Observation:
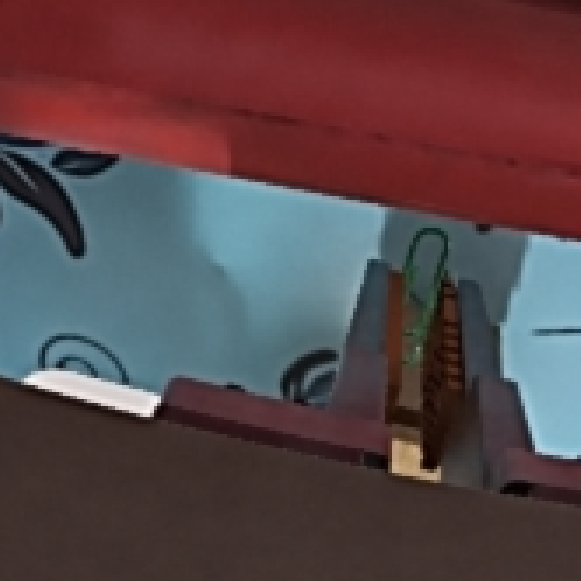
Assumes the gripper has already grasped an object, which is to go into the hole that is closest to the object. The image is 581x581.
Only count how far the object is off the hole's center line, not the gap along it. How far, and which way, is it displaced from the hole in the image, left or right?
5.6 mm left

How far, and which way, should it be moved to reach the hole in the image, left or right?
5.6 mm right

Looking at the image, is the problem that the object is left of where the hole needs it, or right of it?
It's left of it.

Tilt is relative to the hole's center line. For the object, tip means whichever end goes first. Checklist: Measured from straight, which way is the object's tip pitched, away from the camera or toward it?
The tip is pitched 6° toward the camera.

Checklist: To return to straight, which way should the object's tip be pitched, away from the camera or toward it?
The tip should be pitched 6° away from the camera.

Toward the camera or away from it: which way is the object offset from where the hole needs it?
Toward

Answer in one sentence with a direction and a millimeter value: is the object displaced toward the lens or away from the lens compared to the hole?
It is displaced 7.6 mm toward the lens.
